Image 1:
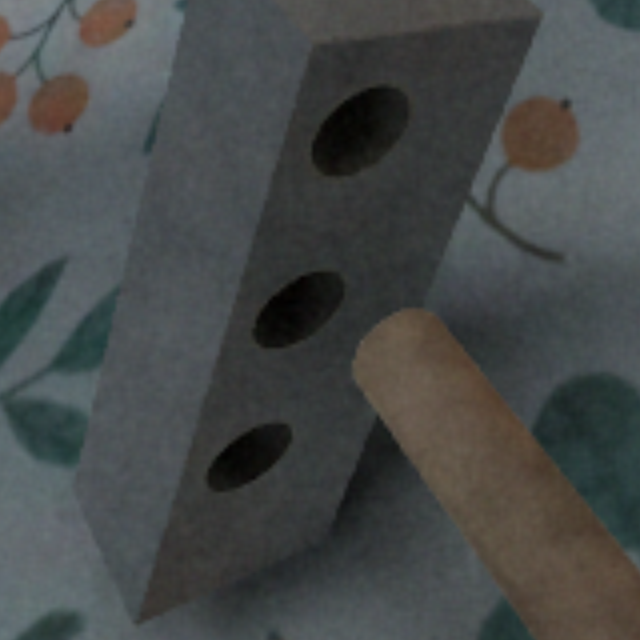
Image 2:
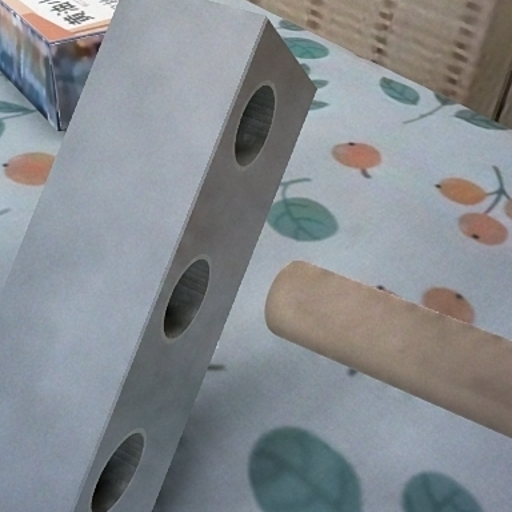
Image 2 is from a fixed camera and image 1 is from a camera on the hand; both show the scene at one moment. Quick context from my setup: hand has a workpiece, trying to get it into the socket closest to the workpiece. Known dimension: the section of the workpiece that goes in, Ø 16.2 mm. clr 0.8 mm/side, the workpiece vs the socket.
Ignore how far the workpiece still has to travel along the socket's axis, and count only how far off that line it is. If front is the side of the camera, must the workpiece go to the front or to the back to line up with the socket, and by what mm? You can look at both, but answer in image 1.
To the back, 3.4 mm.
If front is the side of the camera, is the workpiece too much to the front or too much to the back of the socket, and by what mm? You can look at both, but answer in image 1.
Too much to the front, 3.4 mm.
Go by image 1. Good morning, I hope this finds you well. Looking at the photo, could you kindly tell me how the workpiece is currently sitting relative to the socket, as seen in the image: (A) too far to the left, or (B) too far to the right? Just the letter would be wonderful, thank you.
B
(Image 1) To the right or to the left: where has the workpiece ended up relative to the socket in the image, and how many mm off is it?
To the right, 8.9 mm
